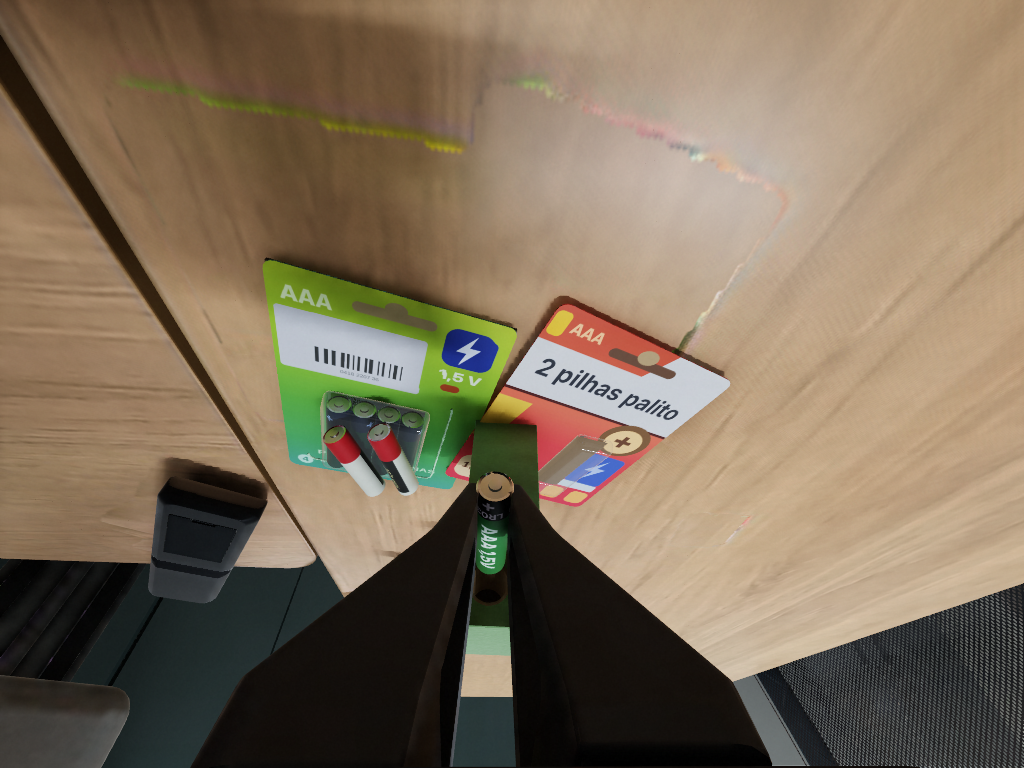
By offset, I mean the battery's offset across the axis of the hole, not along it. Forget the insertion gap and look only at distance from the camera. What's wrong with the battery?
Too far from the camera.
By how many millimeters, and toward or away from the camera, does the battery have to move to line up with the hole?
6.4 mm toward the camera.
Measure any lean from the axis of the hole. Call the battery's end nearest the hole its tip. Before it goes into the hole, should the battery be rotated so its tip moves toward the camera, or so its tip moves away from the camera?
It should be rotated so its tip moves away from the camera.
